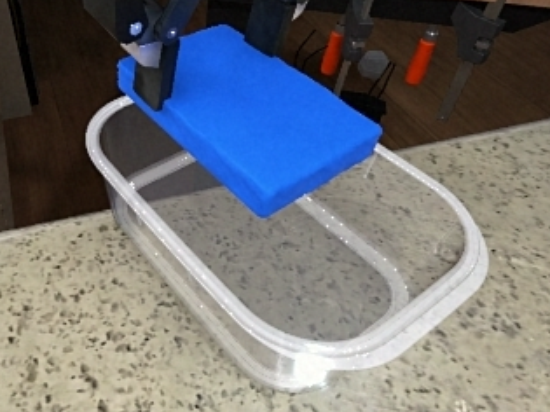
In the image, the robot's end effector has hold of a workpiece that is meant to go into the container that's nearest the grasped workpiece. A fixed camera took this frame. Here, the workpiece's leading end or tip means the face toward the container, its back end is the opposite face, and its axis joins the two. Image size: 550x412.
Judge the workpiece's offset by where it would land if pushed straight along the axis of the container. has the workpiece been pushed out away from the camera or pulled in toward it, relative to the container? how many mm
pushed out away from the camera, 18.4 mm

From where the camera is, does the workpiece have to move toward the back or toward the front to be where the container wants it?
front

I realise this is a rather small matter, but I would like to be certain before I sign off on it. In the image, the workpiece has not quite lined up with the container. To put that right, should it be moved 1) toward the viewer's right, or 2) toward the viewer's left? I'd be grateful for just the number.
1

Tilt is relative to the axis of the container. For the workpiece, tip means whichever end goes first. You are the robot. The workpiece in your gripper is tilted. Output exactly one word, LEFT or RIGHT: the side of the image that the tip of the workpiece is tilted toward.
LEFT

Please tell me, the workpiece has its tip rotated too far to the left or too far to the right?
Too far to the left.

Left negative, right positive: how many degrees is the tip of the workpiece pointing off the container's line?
-2°
